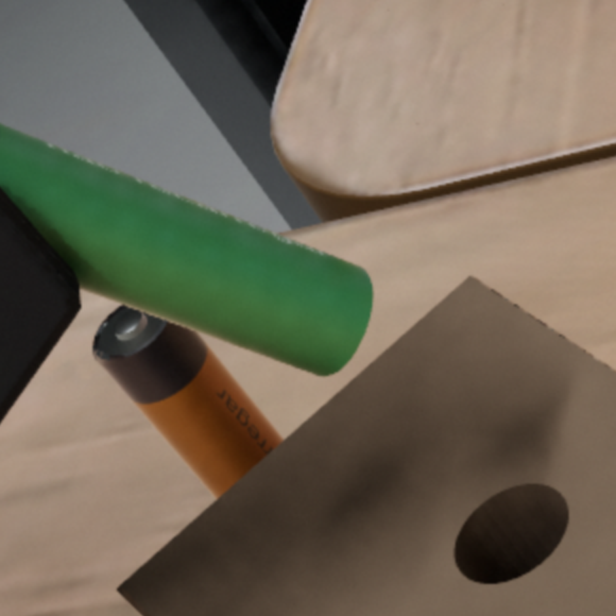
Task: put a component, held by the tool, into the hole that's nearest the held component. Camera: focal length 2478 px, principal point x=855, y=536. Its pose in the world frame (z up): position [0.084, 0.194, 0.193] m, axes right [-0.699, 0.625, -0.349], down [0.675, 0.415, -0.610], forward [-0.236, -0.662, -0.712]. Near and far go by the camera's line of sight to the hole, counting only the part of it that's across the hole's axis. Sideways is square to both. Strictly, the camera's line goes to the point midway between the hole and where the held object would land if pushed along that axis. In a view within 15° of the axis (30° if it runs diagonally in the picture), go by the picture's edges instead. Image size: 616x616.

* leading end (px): x=345, y=323
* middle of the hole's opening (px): x=511, y=533
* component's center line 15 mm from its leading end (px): x=189, y=264
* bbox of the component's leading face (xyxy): [316, 268, 376, 378]
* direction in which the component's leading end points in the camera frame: [0.76, 0.28, 0.59]
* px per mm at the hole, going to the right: 10.8
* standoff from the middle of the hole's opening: 25 mm
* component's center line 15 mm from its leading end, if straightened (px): x=257, y=203
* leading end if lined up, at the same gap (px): x=379, y=354
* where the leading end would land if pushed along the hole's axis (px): x=477, y=501

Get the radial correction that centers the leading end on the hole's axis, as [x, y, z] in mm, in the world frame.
[0.4, 6.6, 0.0]

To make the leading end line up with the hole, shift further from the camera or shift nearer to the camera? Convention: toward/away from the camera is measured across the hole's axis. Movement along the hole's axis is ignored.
nearer

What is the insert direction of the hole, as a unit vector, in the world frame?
[0.00, 0.00, -1.00]

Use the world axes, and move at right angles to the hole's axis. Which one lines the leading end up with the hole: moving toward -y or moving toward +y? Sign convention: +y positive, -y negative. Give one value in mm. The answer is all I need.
7

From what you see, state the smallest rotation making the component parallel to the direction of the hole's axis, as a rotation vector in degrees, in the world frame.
[-12, -29, 0]
